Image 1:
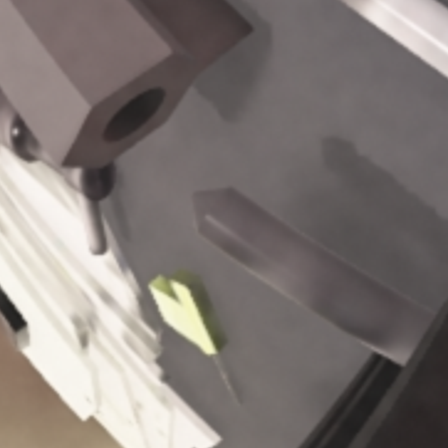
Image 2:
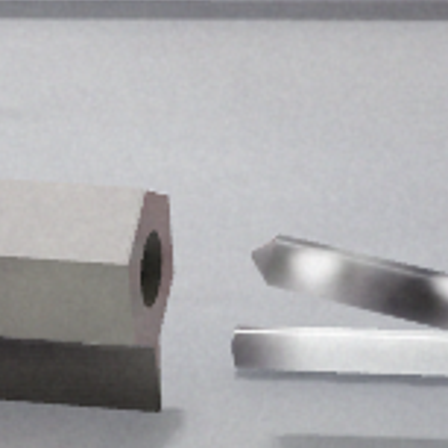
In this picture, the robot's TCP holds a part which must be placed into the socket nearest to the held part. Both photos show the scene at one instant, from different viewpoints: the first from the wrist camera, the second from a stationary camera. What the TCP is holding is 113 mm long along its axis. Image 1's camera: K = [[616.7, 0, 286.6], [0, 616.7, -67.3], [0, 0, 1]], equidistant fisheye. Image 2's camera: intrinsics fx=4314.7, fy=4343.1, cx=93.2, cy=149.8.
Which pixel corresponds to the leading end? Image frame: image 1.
(192, 194)
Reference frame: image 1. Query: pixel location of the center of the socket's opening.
(134, 115)
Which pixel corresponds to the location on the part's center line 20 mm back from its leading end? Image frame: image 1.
(323, 283)
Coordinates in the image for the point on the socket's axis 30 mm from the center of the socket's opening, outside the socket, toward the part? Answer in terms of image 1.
(284, 276)
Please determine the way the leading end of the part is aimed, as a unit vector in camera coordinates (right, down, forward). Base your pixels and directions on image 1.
[-0.82, -0.51, 0.25]
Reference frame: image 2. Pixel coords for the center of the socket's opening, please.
(151, 269)
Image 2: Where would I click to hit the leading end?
(251, 254)
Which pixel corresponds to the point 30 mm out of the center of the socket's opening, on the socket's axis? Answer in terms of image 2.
(352, 282)
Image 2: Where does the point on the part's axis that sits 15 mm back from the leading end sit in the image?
(351, 278)
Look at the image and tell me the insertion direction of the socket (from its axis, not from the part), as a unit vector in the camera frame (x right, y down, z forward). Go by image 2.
[-0.96, -0.06, 0.28]
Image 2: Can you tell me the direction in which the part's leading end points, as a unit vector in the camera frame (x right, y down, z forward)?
[-0.96, -0.23, 0.17]
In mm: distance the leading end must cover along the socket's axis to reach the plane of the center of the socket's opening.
14 mm
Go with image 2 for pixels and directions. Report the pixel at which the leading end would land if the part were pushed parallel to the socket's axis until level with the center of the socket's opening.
(156, 247)
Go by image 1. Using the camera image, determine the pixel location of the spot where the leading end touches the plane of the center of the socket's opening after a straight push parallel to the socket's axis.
(122, 114)
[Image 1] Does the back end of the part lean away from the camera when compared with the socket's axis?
yes
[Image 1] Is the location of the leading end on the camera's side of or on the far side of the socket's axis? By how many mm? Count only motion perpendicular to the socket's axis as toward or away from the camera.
3 mm to the camera's side
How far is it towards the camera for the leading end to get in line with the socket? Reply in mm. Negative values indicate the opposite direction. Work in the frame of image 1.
-3
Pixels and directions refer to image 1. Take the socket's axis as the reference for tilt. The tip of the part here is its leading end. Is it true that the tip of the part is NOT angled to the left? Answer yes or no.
no
